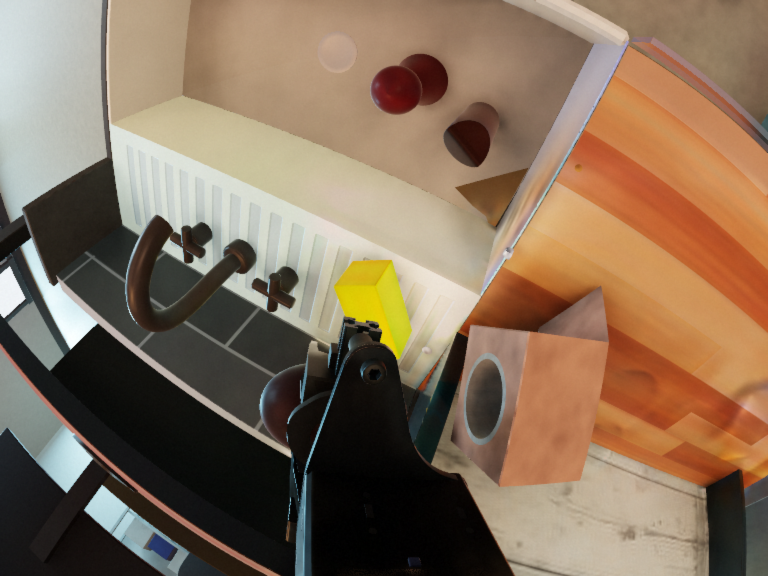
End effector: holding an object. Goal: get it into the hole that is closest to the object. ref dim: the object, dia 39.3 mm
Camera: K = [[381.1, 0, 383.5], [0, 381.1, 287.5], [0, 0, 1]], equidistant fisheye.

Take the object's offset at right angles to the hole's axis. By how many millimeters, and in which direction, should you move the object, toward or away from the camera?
13.9 mm away from the camera
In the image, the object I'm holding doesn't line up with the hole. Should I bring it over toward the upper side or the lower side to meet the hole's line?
upper
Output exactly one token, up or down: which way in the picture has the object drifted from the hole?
down
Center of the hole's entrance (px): (482, 398)
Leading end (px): (406, 412)
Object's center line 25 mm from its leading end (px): (348, 410)
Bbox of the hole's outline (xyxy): [466, 359, 502, 438]
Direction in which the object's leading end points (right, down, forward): [0.98, 0.09, 0.18]
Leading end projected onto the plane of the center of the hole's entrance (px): (494, 418)
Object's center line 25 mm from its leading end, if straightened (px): (348, 406)
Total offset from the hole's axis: 16.6 mm
